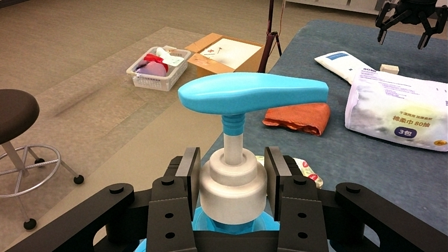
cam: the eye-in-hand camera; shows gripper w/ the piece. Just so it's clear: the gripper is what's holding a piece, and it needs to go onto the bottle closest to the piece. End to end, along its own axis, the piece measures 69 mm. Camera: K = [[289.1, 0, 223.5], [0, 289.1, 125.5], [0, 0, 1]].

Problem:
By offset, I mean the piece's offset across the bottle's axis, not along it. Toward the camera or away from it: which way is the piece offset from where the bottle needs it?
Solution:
Toward

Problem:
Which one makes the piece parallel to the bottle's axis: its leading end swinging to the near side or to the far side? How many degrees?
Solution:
10° to the far side

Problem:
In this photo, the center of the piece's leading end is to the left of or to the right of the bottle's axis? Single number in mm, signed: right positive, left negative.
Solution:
0.4

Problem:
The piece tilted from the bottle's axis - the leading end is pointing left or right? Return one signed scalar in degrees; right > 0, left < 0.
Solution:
2

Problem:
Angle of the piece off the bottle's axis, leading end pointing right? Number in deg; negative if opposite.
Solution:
2
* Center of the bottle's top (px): [231, 211]
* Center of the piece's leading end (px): [233, 199]
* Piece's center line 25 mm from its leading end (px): [233, 161]
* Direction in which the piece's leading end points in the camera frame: [0.01, 0.87, 0.48]
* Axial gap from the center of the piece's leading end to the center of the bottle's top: 17.8 mm
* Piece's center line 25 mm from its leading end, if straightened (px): [234, 167]
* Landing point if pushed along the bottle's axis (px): [232, 217]
